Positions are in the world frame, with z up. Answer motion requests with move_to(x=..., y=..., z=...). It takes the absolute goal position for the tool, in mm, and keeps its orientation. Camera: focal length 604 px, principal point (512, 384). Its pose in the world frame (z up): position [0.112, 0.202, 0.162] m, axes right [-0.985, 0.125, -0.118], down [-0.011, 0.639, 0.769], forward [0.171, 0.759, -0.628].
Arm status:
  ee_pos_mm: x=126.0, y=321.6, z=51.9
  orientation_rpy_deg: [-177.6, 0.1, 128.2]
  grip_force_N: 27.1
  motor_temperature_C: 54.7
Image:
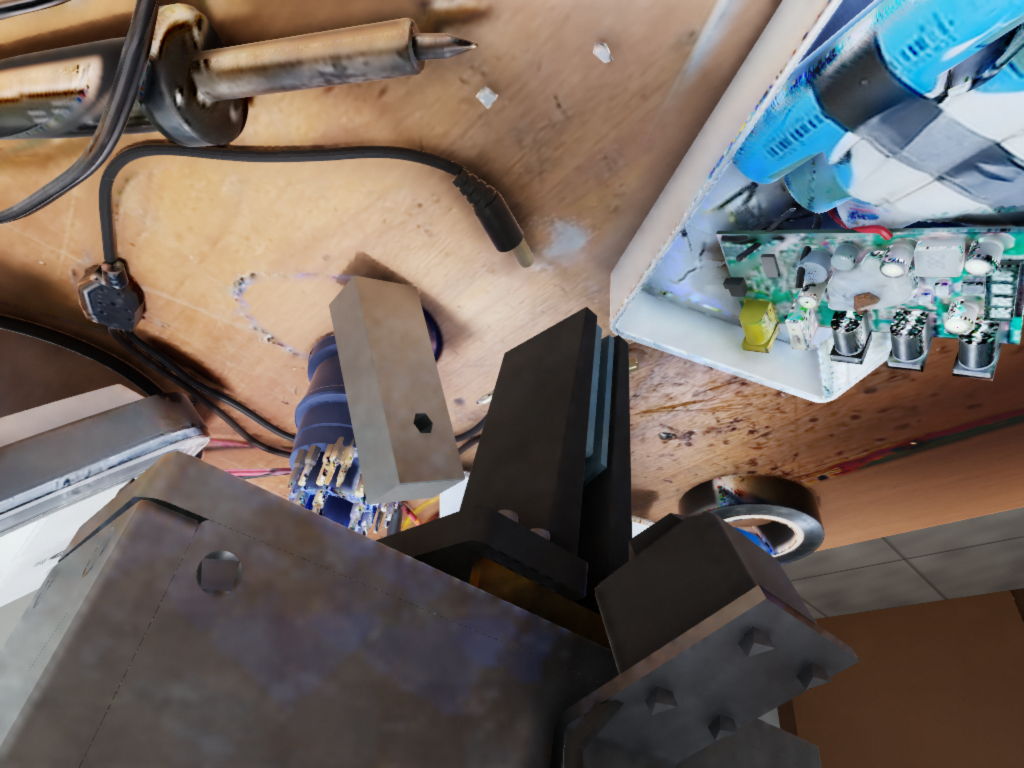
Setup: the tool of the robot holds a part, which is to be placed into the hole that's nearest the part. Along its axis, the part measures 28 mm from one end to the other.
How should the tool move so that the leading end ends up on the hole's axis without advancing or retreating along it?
move_to(x=130.0, y=317.4, z=52.2)
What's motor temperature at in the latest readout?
54.7 C
